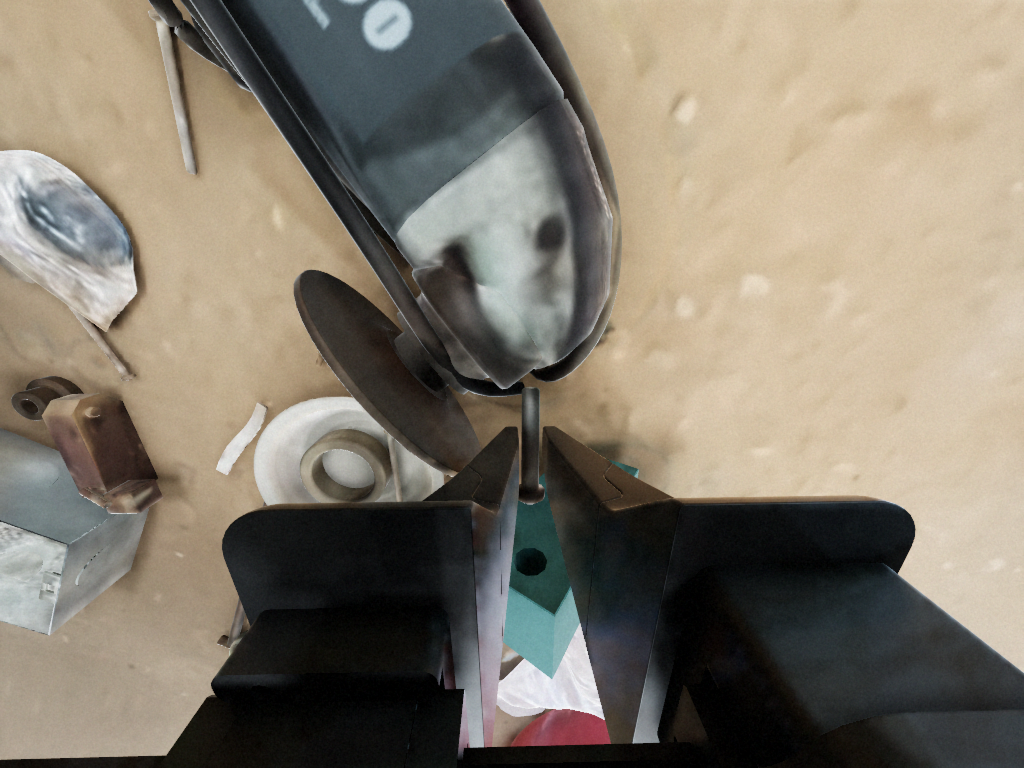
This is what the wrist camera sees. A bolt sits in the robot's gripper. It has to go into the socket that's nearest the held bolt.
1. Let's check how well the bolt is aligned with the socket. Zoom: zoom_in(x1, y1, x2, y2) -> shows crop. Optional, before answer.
zoom_in(410, 350, 700, 640)
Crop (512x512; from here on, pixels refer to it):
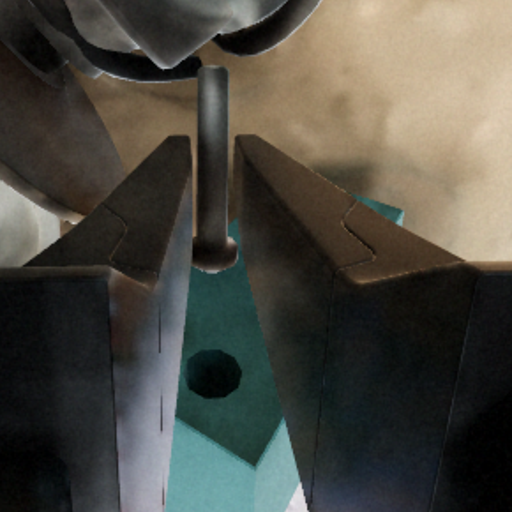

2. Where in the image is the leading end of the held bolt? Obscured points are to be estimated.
x=211, y=264

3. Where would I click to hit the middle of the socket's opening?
x=212, y=372

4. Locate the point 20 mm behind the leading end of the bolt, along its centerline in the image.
x=212, y=165

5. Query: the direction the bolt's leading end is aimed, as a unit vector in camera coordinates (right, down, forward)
[0.00, 0.99, 0.14]

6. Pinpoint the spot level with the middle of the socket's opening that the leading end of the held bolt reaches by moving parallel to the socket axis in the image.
x=211, y=387

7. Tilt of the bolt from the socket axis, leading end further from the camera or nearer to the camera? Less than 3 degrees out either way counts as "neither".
Nearer

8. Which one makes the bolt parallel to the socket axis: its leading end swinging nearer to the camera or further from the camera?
Further

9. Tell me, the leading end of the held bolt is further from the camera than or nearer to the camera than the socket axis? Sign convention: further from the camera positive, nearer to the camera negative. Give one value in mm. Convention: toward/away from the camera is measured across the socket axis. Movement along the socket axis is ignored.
-3.8

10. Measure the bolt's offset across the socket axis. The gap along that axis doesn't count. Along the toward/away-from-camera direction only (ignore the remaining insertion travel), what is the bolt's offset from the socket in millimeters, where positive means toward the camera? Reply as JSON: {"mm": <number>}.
{"mm": 3.8}
